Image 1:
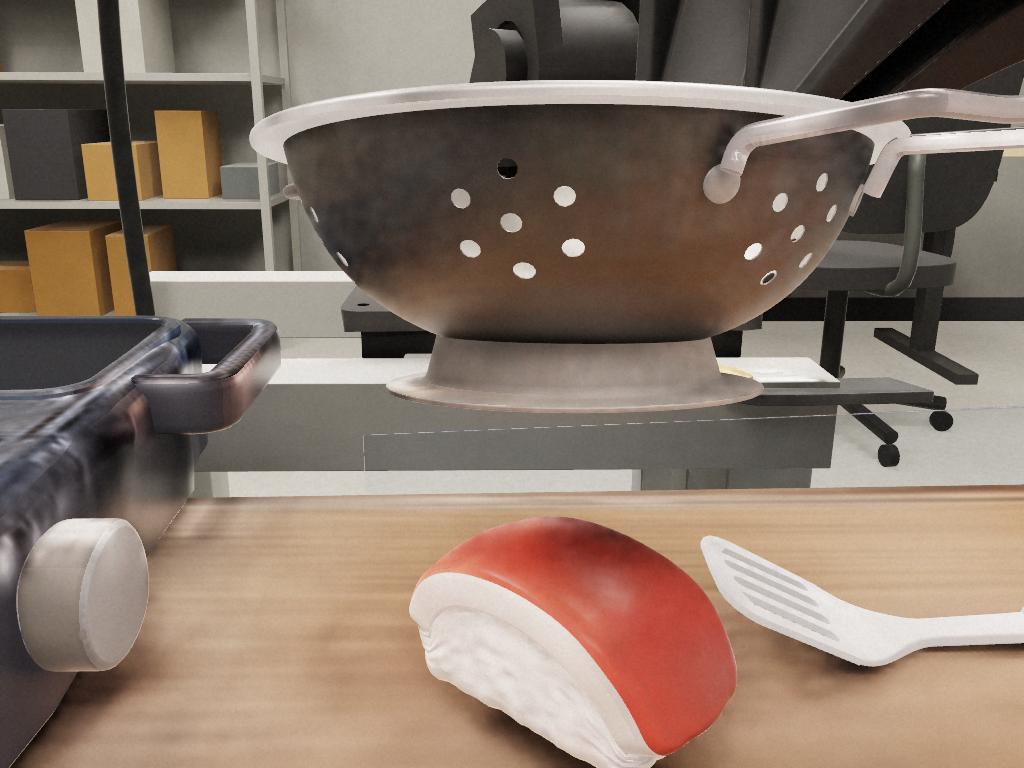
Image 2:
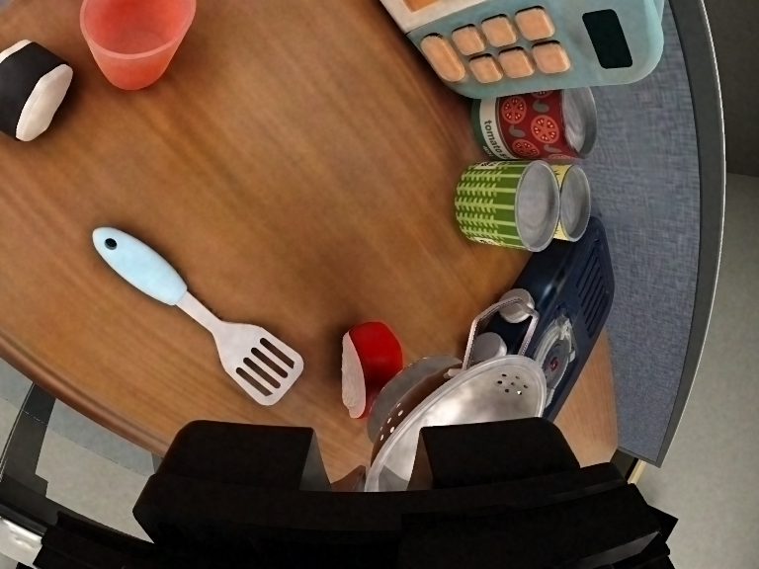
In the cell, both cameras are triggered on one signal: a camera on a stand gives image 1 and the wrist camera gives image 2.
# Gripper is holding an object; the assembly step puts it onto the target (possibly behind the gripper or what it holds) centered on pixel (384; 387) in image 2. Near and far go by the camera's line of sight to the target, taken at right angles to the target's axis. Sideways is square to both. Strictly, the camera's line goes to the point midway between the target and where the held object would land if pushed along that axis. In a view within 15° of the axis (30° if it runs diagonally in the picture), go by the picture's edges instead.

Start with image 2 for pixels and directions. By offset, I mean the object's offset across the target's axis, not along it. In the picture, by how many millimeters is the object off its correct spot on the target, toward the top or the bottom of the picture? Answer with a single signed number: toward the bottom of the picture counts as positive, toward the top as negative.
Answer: -2.4 mm
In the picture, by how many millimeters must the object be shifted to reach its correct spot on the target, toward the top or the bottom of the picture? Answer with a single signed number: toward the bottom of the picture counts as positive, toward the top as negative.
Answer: +2.4 mm
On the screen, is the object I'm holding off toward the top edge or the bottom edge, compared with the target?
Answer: top
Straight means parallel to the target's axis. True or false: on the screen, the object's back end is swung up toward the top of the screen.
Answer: False
